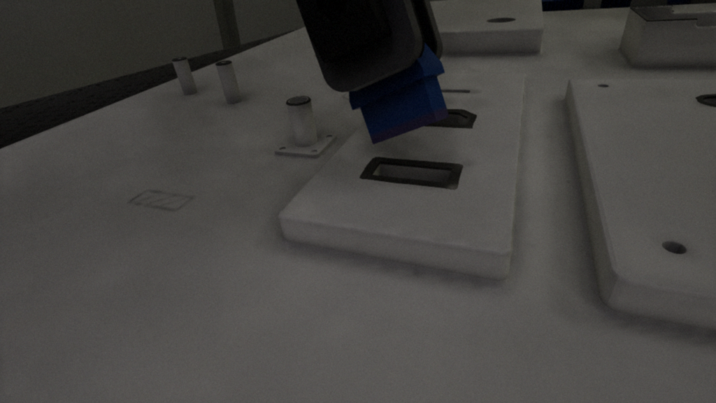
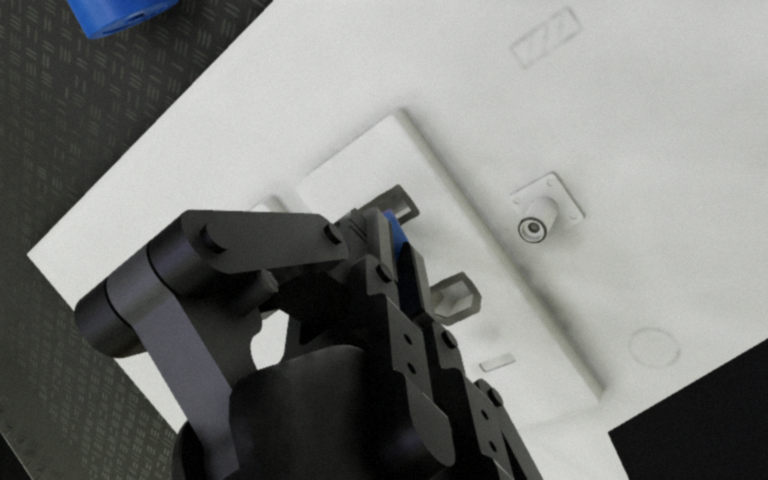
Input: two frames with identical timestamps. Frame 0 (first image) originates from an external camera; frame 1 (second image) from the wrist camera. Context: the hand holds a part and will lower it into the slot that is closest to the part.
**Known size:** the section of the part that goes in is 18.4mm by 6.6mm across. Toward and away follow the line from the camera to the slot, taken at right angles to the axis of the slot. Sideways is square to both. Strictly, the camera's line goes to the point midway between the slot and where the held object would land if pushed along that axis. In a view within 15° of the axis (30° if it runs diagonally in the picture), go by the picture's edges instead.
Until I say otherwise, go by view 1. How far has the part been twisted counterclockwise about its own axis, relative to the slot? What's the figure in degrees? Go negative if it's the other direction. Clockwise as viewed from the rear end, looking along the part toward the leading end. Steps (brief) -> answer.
Across its leading end, its midline runs from (380, 141) to (443, 119)
Matched to the slot, that would run from (376, 143) to (446, 118)
So it's rolled about 13° clockwise
Answer: -13

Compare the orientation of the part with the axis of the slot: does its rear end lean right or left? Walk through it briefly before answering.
Leading end at (409, 131)
10 mm back along its center line: (396, 90)
If it were straight, that would be at (408, 89)
The difference has a component of 13.0 px left
At about 4.4 px/mm, that's 13.0 / 4.4 = 3.0 mm
Its rear end leans asin(3.0 / 10) = 17° that way, so its leading end points right
Answer: Left

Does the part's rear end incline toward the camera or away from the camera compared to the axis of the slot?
Away

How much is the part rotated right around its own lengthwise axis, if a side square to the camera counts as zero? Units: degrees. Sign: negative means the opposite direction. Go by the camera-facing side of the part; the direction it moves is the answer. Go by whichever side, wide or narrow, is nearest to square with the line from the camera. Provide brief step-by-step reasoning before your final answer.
Across its leading end, its midline runs from (380, 141) to (443, 119)
Square to the camera, that would run from (373, 144) to (447, 117)
So it's rolled about 31° left
Answer: -31
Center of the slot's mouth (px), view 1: (410, 171)
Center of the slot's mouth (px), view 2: (384, 214)
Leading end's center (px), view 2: (369, 228)
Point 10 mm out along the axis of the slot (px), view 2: (370, 227)
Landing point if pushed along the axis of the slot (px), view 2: (384, 214)
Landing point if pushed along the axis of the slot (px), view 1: (410, 171)
